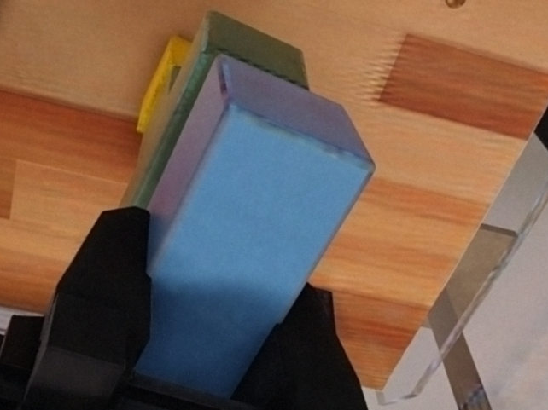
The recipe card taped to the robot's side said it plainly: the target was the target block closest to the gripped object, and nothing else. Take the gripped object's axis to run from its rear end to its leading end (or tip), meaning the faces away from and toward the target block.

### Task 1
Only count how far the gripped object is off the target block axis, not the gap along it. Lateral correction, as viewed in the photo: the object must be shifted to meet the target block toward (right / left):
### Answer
Left
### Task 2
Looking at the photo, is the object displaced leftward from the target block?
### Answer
No
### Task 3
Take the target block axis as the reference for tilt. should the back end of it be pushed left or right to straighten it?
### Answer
left
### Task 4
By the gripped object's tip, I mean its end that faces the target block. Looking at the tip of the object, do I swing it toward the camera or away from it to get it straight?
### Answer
Toward
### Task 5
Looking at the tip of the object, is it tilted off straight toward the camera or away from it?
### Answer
Away
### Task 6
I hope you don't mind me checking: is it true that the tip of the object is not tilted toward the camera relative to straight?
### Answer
Yes
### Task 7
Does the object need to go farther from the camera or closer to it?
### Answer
Farther from the camera, by 11.6 mm.
